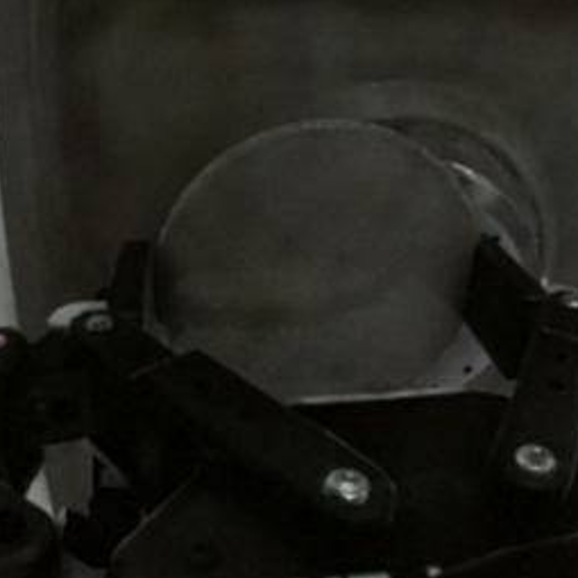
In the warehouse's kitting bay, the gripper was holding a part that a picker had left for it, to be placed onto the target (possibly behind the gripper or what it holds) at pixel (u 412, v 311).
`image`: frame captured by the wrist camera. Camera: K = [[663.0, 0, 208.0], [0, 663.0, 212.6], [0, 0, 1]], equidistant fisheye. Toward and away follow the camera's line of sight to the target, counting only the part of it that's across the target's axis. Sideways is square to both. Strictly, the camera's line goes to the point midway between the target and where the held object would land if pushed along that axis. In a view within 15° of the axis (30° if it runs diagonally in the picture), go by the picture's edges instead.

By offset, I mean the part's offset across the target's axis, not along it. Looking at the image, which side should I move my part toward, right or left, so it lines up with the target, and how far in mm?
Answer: Right, 18.7 mm

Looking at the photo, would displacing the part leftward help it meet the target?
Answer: No

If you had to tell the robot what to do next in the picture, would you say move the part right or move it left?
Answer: I'd say move it right.

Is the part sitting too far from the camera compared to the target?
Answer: No

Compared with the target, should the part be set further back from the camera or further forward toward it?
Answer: Further back

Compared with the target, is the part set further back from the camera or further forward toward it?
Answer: Further forward

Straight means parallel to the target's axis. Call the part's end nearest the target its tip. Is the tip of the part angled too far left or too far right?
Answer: Too far left
